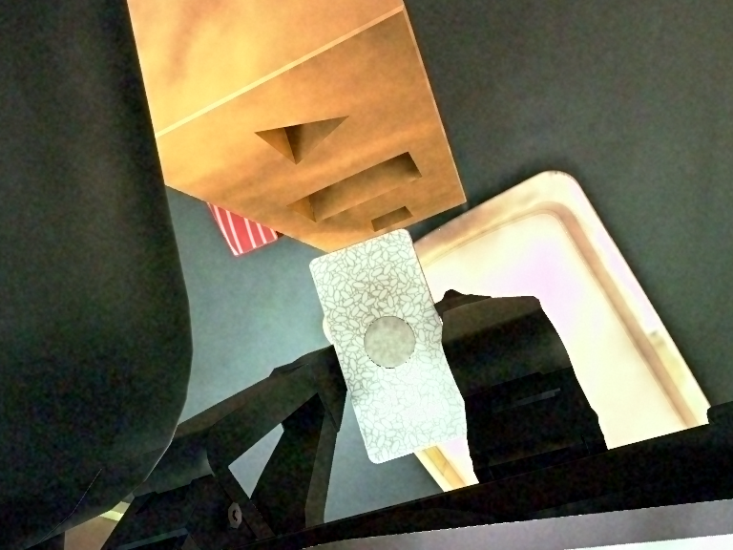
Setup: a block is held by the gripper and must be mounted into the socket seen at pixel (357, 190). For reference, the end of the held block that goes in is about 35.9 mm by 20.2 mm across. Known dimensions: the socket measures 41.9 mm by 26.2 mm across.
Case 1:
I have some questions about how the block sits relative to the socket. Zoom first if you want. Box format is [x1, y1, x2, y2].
[70, 80, 520, 530]
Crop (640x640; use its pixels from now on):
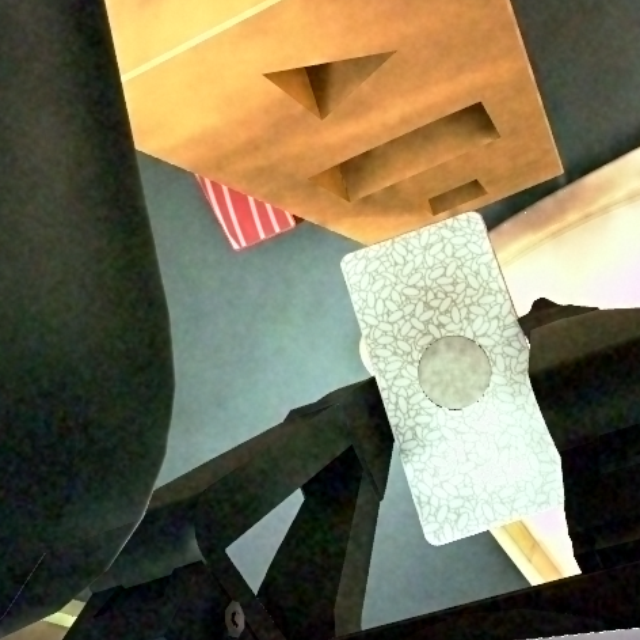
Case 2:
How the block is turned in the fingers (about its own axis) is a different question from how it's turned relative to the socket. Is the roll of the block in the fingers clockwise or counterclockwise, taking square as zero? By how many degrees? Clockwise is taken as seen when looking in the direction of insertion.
Clockwise, 10°
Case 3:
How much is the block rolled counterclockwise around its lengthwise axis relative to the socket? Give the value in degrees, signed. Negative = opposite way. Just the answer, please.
-9
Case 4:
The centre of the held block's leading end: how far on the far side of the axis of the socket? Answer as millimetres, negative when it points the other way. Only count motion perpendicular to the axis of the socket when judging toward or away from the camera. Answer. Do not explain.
15.7
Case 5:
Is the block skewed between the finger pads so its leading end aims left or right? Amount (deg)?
0°
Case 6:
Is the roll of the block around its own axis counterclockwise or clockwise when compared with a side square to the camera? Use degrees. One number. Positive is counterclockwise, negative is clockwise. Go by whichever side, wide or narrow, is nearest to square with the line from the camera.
4
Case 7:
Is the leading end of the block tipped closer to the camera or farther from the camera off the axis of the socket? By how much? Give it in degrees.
Closer, 1°
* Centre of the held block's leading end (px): (412, 239)
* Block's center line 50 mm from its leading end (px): (478, 432)
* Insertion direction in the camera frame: [-0.32, -0.93, 0.19]
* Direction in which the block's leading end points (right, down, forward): [-0.31, -0.93, 0.18]
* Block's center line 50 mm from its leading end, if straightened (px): (478, 432)
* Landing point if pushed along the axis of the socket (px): (394, 185)
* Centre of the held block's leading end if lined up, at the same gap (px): (428, 216)
